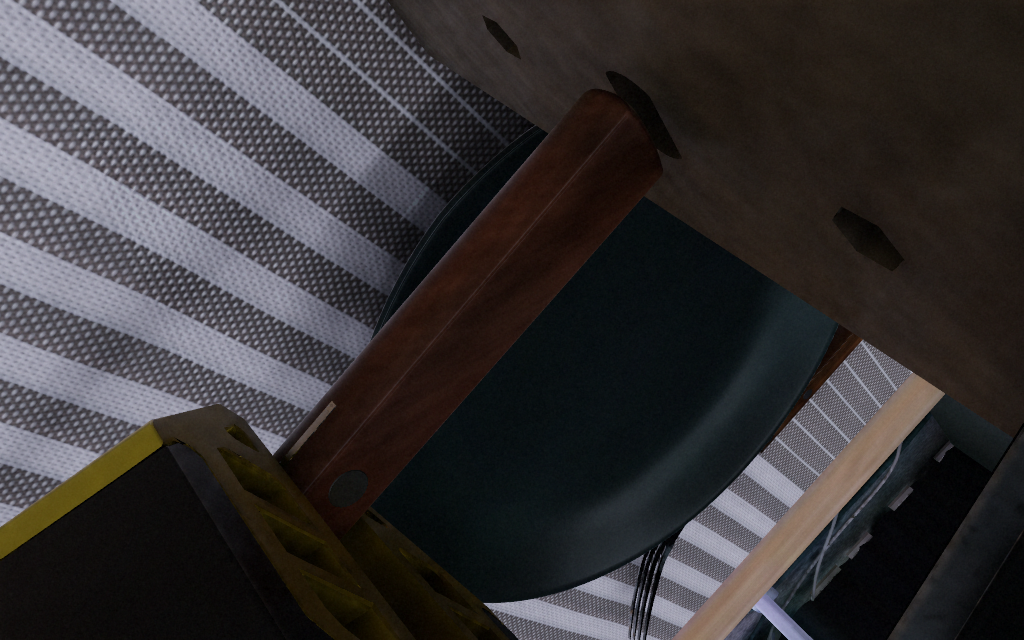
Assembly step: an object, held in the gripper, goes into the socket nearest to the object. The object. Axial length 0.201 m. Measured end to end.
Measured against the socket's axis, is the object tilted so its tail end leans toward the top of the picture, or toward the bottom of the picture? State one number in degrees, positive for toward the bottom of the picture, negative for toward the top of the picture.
4

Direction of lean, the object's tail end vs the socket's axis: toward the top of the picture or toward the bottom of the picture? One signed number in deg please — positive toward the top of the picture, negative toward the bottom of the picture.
-4

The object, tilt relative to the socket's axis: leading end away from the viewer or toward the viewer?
Away

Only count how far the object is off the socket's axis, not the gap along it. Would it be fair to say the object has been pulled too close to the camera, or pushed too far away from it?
pulled

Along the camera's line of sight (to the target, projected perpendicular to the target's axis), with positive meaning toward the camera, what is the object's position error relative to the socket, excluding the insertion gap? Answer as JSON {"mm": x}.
{"mm": 7.9}

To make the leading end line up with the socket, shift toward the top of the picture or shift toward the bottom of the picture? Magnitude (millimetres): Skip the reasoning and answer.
Down, 0.4 mm

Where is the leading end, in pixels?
(634, 121)

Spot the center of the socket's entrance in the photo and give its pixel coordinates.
(643, 116)

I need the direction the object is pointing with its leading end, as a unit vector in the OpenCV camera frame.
[0.64, -0.76, 0.11]

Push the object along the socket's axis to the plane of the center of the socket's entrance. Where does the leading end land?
(653, 102)
